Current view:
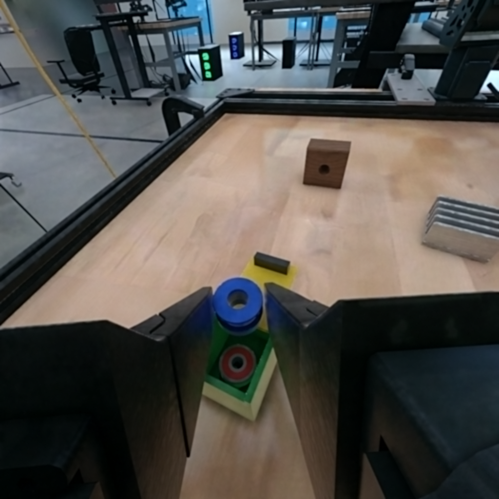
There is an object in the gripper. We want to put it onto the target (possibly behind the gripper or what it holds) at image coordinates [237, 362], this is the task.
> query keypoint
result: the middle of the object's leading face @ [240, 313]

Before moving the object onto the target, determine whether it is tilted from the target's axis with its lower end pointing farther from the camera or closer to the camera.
Farther

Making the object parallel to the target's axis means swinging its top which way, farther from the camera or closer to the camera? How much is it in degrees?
Farther, 6.5°

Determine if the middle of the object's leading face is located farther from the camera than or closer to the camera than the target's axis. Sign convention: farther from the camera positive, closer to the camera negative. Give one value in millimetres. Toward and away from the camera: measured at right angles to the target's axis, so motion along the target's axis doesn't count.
9

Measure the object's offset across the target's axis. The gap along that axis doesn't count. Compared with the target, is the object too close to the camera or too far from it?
Too far

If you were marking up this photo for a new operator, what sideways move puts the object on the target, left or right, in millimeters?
Left, 6 mm

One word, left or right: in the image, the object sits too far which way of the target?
right
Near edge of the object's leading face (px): [244, 335]
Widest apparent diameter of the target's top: 40 px
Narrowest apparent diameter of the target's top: 37 px
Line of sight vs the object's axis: 23.8°
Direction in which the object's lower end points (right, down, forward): [0.04, 0.62, 0.79]
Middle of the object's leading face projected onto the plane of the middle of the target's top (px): [244, 343]
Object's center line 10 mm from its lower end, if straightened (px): [238, 300]
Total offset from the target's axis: 10 mm
